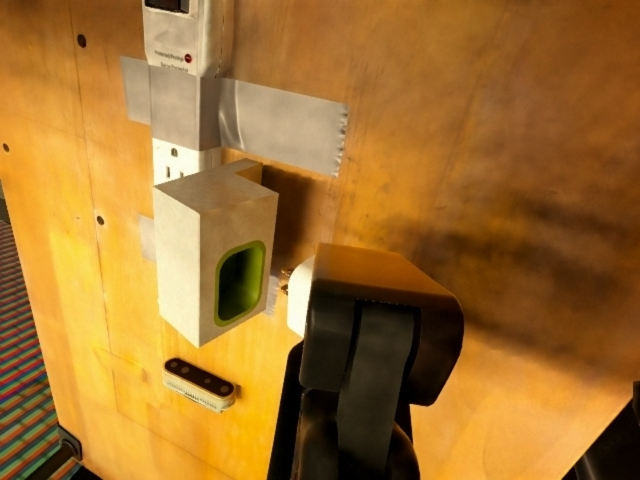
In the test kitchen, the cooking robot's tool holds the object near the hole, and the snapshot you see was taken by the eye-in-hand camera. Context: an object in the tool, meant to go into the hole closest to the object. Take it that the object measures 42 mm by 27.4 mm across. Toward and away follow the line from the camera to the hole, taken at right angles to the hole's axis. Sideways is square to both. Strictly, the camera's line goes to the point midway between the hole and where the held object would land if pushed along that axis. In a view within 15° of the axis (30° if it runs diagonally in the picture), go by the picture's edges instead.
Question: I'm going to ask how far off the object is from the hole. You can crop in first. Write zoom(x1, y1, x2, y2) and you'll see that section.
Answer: zoom(110, 160, 380, 430)
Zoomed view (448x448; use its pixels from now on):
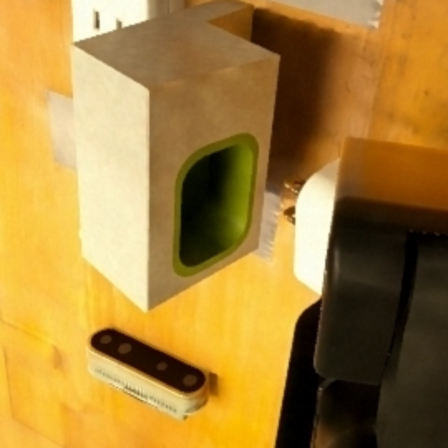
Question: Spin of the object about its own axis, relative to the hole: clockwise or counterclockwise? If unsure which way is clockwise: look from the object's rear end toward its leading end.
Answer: Counterclockwise
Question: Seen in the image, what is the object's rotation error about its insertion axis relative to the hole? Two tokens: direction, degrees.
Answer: anticlockwise 8
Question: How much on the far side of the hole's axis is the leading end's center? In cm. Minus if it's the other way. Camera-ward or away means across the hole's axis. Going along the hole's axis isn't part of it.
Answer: -1.0
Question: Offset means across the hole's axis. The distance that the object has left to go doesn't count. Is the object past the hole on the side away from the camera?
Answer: No
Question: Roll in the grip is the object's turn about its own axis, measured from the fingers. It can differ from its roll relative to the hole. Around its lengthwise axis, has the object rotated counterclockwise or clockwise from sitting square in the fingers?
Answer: Counterclockwise
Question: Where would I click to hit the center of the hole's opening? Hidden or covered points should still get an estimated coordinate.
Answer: x=217, y=206
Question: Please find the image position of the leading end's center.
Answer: x=287, y=195
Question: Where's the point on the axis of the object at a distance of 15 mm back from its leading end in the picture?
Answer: x=321, y=216
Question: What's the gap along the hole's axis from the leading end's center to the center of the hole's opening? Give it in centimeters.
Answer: 2.8 cm
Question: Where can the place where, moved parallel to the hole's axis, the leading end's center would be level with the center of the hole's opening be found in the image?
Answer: x=228, y=159
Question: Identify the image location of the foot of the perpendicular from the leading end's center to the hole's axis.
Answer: x=273, y=244
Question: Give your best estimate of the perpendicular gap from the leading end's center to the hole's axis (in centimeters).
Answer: 1.9 cm
